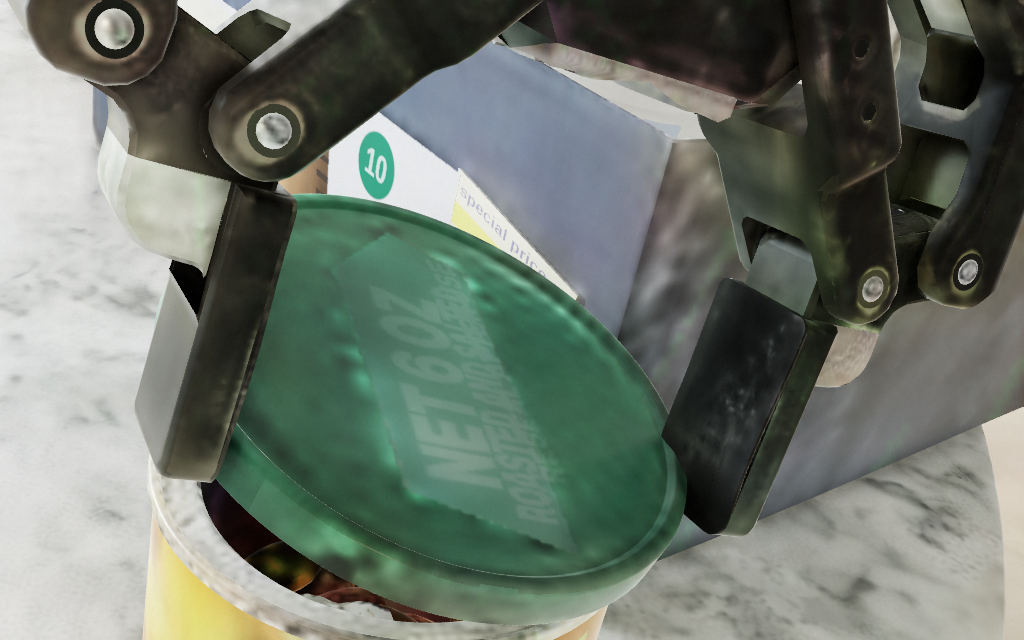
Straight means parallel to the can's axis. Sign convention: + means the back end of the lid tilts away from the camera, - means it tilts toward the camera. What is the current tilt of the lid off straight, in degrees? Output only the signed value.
-4
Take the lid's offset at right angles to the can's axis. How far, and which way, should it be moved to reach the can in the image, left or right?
2.0 mm left
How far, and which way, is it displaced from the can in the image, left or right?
2.0 mm right
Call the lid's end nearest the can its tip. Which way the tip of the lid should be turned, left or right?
It should be turned to the right.
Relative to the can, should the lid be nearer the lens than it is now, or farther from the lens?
Farther
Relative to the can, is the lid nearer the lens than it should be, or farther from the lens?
Nearer
